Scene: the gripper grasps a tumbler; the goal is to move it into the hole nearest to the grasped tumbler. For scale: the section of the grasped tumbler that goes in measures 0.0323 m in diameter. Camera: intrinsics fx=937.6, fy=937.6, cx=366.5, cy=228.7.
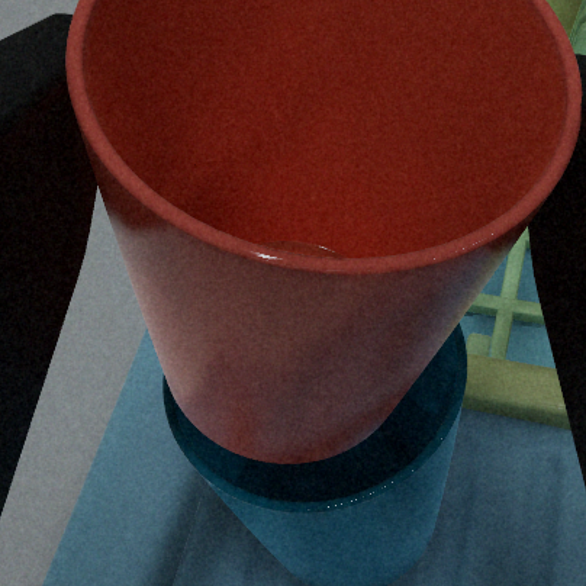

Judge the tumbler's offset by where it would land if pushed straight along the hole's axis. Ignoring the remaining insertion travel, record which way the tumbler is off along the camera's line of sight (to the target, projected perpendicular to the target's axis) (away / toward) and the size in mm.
Toward, 1 mm
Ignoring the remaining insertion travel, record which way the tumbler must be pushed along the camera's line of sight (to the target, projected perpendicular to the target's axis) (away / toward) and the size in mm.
Away, 1 mm
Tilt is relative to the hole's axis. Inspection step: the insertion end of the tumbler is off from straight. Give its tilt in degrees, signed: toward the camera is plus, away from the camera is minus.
-7°
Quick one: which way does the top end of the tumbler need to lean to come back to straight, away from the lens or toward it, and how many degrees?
Away from the lens, 7°
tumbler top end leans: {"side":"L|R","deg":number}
{"side":"R","deg":11}
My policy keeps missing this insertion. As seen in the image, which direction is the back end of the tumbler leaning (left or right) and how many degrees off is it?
Right, 11 degrees
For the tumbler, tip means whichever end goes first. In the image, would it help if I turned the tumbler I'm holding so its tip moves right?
Yes
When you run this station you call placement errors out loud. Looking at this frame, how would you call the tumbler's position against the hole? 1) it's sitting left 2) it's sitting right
1
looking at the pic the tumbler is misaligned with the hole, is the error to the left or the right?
to the left
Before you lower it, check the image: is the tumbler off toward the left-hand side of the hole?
Yes
